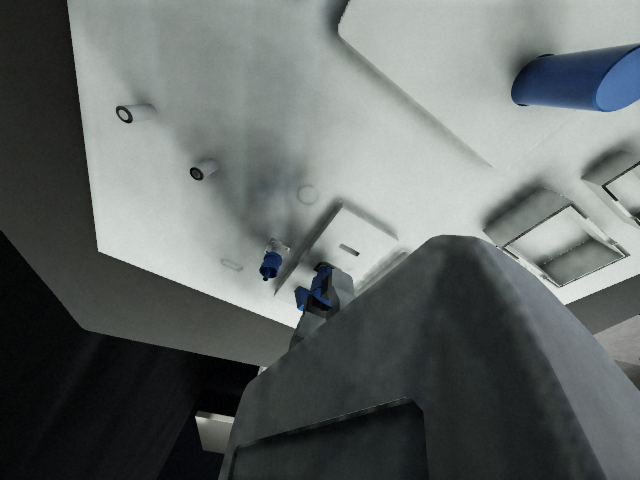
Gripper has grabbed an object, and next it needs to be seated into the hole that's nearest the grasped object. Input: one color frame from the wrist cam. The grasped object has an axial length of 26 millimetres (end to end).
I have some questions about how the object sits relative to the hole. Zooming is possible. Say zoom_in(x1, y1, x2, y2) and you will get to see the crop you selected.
zoom_in(290, 230, 390, 330)
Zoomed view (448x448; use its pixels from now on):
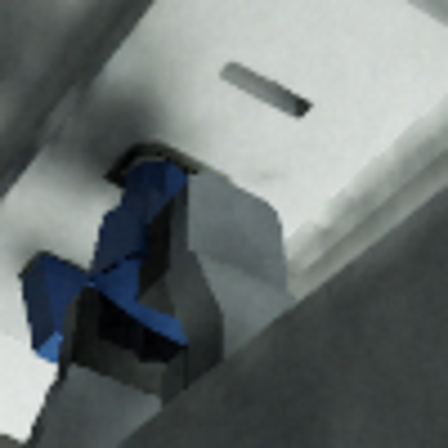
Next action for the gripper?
Swing the object's tail end 3° right, pivoting on its leading end. Then guide it straight in.
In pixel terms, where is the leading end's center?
[174, 190]
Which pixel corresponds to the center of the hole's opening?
[175, 182]
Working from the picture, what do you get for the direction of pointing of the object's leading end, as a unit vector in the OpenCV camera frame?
[0.14, -0.58, 0.80]
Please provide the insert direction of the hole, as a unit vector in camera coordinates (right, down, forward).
[0.08, -0.60, 0.80]
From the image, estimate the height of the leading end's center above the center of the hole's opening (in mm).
2.2
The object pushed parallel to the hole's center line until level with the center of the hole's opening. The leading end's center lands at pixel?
[175, 181]
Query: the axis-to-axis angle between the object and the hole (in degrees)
3
